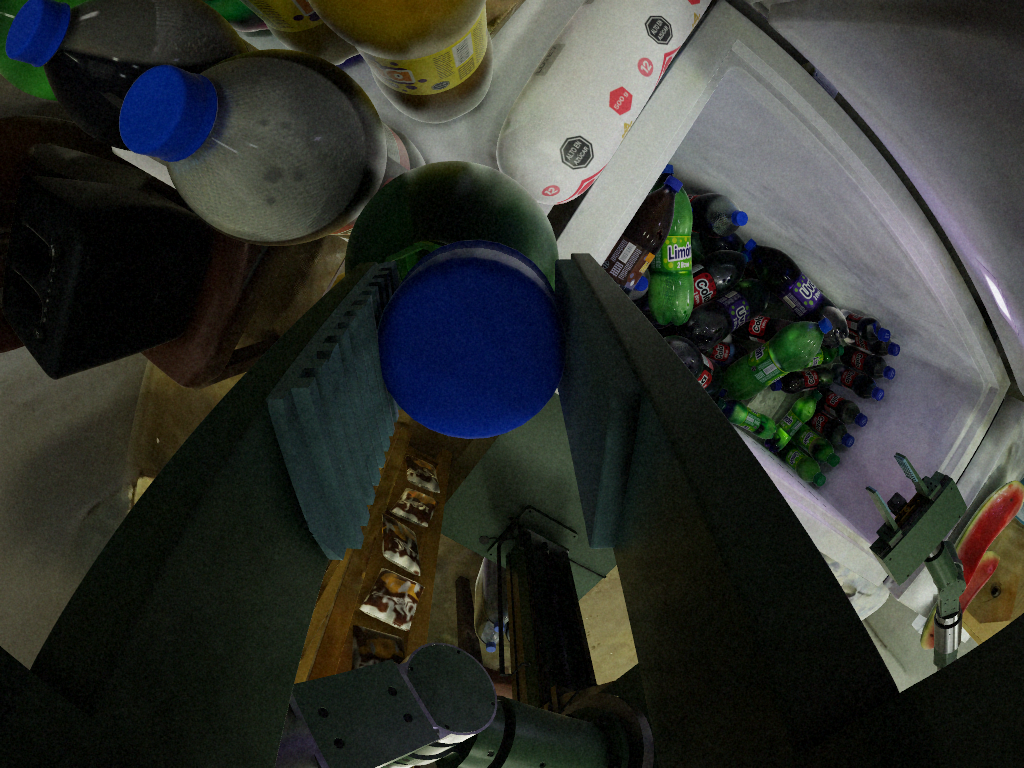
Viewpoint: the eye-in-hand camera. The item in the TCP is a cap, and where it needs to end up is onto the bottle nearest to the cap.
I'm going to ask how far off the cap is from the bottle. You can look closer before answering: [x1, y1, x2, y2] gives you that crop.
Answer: [280, 20, 670, 410]
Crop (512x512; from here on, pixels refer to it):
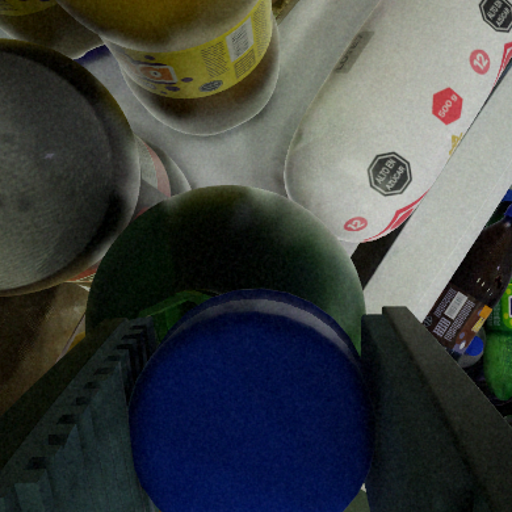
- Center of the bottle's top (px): (185, 355)
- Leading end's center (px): (256, 399)
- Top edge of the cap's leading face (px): (254, 288)
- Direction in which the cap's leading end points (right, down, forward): [-0.03, -0.39, 0.92]
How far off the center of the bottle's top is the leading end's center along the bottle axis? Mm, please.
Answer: Can't tell exactly when looking along the axis: roughly 26 to 39 mm. A look from the side would settle it.
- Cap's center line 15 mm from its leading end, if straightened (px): (251, 423)
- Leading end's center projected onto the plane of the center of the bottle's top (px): (263, 366)
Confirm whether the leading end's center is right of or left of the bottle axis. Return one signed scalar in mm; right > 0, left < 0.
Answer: 15.4
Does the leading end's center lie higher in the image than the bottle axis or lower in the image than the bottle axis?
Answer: Lower
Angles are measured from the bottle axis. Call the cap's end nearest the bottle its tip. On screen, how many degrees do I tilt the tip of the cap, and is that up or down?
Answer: 4.7°, down
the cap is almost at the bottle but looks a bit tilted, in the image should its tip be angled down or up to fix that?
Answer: its tip should be angled down.
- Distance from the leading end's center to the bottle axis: 15.6 mm
